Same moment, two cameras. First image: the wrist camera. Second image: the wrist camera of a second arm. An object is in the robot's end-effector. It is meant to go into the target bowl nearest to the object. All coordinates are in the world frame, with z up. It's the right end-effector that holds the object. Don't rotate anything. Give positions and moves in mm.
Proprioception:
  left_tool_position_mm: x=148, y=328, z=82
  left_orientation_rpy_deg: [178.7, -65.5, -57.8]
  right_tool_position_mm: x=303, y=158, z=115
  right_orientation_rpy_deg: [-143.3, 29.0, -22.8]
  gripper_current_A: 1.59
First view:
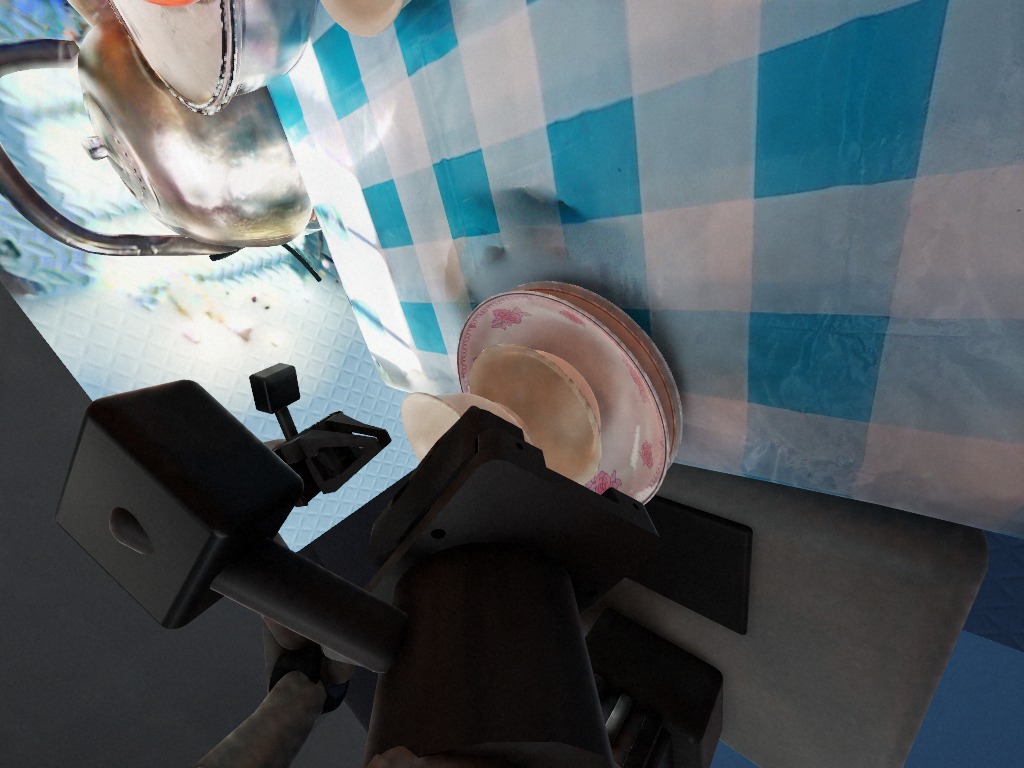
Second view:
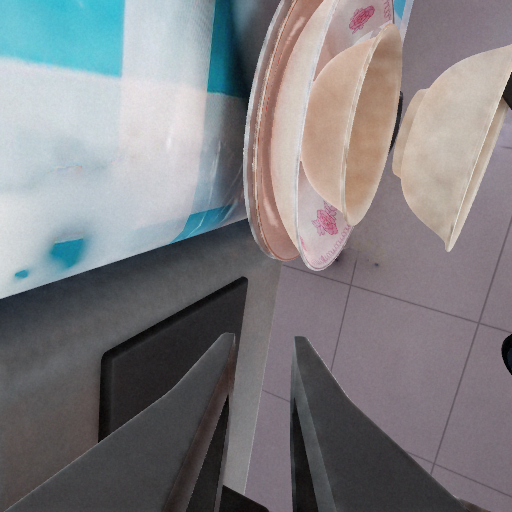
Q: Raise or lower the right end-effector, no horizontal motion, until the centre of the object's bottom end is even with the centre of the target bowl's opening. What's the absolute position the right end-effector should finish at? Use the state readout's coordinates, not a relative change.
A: x=303, y=158, z=96
